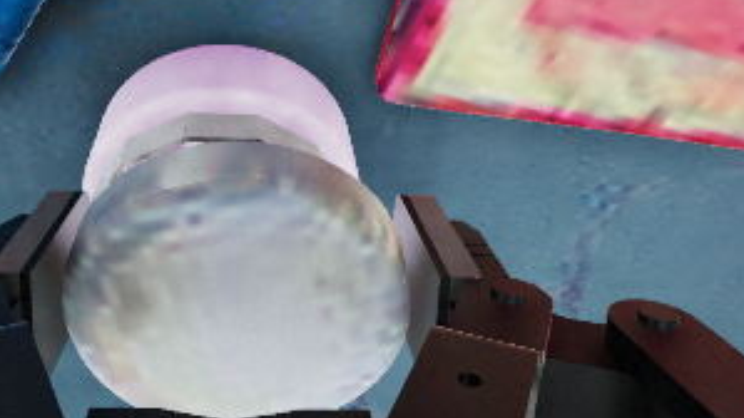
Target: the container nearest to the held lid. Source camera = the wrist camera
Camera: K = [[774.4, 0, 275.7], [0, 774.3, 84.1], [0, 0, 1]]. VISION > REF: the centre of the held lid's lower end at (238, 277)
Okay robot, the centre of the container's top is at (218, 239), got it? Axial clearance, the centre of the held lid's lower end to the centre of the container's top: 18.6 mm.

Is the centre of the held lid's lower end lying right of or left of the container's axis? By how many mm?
4 mm right
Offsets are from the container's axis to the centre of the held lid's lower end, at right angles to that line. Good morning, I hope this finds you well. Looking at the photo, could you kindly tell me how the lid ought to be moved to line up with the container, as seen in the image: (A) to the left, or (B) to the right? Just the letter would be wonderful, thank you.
A
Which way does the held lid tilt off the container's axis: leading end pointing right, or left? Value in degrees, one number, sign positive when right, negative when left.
0
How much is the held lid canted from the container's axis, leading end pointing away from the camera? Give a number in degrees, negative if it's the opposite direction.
3
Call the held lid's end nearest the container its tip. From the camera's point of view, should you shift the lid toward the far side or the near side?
The far side
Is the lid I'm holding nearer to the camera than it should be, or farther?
It's nearer than it should be.
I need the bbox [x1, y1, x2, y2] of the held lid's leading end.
[72, 140, 403, 388]
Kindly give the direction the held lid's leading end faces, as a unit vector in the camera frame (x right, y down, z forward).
[-0.02, -0.50, 0.87]
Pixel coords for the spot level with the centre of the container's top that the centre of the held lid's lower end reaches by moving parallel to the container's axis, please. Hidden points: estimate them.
(240, 208)
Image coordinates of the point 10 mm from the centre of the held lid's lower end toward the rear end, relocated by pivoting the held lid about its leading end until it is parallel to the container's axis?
(237, 321)
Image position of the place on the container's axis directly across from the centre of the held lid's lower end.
(214, 310)
